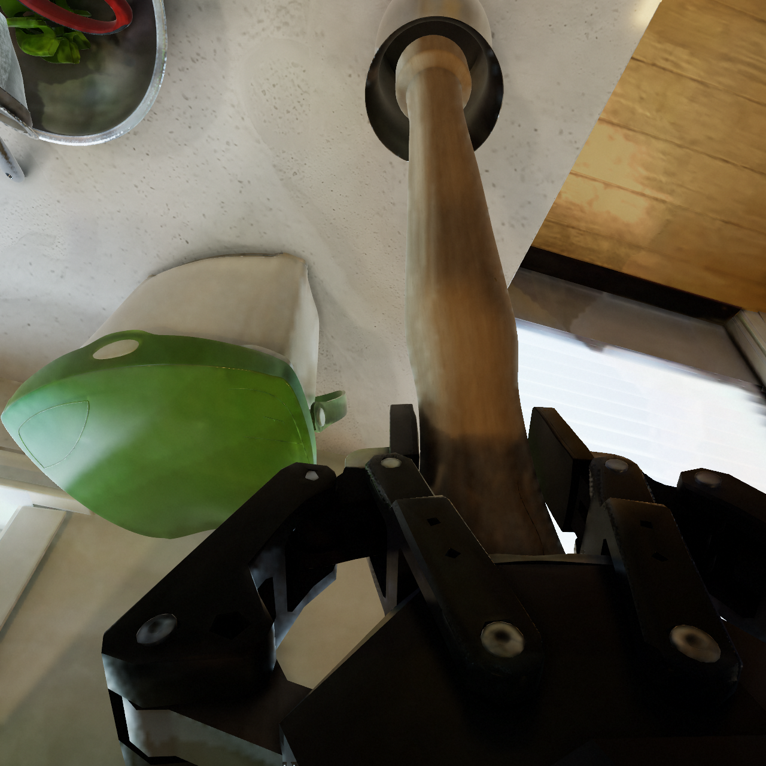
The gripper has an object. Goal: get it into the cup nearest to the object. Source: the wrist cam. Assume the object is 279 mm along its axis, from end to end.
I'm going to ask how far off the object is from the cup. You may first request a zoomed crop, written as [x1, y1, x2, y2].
[230, 0, 560, 330]
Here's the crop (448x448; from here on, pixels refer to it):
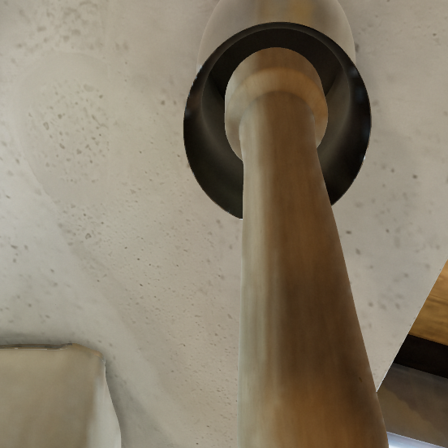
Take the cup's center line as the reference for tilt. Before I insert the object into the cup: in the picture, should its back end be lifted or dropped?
Lifted
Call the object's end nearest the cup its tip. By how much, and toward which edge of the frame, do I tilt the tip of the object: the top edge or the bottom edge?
12° toward the bottom edge
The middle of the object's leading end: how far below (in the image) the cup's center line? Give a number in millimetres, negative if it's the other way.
-15.0
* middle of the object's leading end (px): (273, 99)
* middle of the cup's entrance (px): (276, 132)
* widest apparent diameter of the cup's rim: 199 px
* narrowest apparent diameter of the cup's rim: 181 px
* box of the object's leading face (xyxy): [225, 45, 321, 146]
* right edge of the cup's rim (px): (368, 134)
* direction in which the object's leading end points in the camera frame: [0.00, -0.82, 0.57]
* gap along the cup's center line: 10.2 mm
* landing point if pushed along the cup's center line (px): (273, 92)
